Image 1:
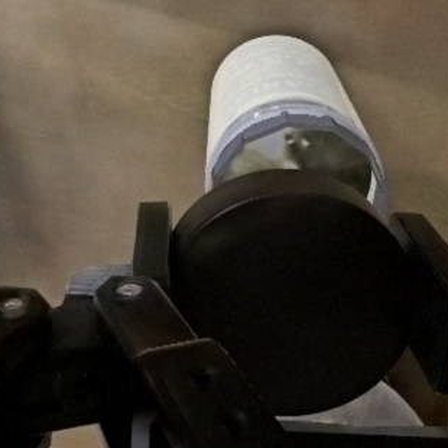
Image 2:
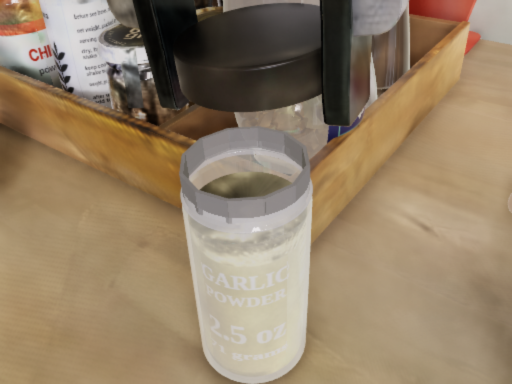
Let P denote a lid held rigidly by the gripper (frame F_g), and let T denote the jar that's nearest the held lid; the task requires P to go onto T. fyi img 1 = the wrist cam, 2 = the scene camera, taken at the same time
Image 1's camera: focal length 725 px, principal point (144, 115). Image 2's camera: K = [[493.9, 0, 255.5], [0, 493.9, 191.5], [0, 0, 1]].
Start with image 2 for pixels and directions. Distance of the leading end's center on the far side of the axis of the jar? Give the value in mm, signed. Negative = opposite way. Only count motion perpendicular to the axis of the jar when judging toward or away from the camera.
-0.5
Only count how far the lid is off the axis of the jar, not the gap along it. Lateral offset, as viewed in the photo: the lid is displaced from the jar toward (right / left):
Right
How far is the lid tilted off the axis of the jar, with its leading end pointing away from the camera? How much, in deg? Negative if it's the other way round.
-1
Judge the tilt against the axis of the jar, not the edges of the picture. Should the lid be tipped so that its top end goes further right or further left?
right
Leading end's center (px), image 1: (279, 277)
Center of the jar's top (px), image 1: (298, 206)
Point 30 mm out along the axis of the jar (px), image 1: (314, 262)
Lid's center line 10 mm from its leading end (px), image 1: (287, 301)
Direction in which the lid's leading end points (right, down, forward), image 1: [0.02, -0.28, 0.96]
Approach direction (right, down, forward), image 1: [0.09, -0.29, 0.95]
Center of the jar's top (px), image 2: (244, 159)
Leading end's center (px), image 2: (262, 72)
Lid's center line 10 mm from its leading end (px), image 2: (258, 41)
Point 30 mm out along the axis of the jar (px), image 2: (237, 80)
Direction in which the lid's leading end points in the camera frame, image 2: [0.13, 0.79, 0.60]
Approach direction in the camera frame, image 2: [0.06, 0.79, 0.62]
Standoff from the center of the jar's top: 32.2 mm
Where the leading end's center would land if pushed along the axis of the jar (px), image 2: (266, 158)
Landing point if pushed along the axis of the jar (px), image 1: (269, 216)
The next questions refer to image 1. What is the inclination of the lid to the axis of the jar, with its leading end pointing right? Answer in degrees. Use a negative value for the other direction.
-4
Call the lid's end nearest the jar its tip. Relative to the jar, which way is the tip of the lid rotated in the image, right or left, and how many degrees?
Left, 4 degrees
